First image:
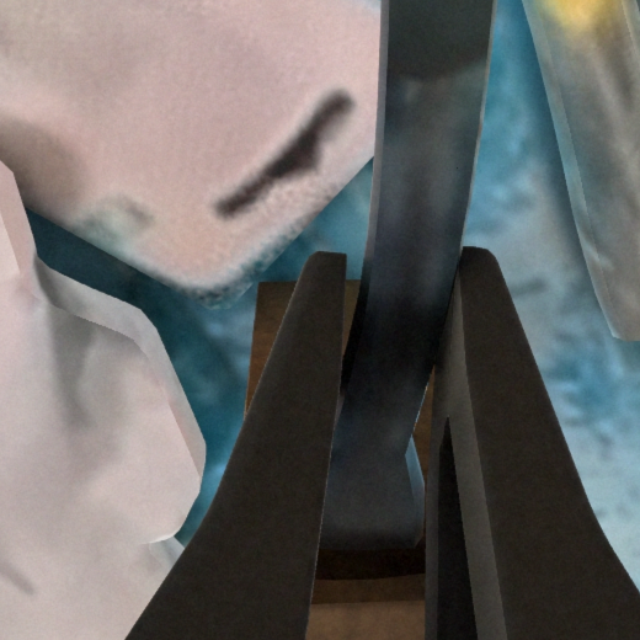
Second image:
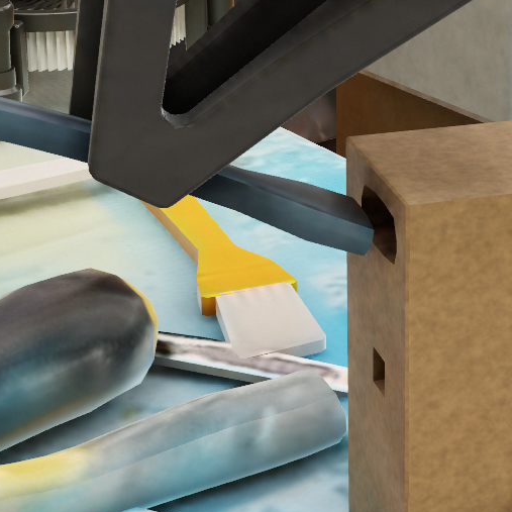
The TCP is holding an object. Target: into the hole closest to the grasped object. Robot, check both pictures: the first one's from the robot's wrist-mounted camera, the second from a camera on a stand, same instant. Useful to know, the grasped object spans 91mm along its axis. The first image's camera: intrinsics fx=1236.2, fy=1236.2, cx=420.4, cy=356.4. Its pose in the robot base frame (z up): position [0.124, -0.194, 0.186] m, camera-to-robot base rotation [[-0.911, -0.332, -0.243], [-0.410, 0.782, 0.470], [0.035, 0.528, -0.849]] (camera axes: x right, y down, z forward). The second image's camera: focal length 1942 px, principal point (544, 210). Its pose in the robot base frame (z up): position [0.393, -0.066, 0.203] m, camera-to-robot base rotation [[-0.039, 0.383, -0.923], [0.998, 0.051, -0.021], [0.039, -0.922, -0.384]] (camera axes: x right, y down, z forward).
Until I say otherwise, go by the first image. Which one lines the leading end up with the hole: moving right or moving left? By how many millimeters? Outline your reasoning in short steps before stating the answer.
Leading end at (351, 530), hole at (356, 552)
Gap along the axis ≈ 3.5 mm
Pushed straight in, it lands at (352, 552)
Its miss has a component of 3.6 px left
Scale that way ≈ 8.25 px/mm
Offset = 3.6 / 8.25 = 0.4 mm
Answer: 0.4 mm right
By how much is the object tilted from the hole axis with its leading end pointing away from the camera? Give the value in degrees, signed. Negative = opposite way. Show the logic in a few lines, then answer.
If it were straight, the object would be seen about 50° from end-on
It's seen about 30° from end-on
Its rear end leans 50 - 30 = 20° towards the camera, so its leading end points away from the camera
Answer: 20
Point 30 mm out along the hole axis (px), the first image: (350, 340)
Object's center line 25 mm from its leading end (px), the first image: (364, 411)
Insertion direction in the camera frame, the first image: [-0.01, 0.85, 0.53]
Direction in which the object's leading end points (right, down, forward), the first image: [-0.10, 0.61, 0.79]
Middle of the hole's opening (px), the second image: (378, 223)
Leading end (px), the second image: (359, 226)
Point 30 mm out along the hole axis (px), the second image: (206, 243)
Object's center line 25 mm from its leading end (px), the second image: (221, 188)
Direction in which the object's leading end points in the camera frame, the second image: [0.88, 0.25, 0.40]
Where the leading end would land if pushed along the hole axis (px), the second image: (379, 224)
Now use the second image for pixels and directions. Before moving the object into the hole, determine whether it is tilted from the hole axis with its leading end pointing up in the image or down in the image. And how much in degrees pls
21° down
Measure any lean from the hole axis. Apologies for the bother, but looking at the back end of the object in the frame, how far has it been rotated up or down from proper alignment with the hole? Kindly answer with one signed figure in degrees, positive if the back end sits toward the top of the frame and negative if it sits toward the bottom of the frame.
+21°
